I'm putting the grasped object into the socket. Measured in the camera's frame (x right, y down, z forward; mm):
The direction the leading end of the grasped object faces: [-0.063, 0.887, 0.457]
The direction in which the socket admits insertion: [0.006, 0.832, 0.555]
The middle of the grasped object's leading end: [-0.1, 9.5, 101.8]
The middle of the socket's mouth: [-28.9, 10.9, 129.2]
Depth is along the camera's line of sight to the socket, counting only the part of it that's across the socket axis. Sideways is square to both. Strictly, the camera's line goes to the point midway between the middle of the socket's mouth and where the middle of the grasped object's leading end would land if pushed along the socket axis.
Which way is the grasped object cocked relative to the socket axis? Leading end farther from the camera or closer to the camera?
Closer

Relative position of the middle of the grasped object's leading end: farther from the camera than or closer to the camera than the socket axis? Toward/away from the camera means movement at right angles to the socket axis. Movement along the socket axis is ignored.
Closer

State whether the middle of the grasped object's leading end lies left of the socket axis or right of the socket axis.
Right

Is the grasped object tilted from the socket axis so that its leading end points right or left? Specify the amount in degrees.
Left, 5°
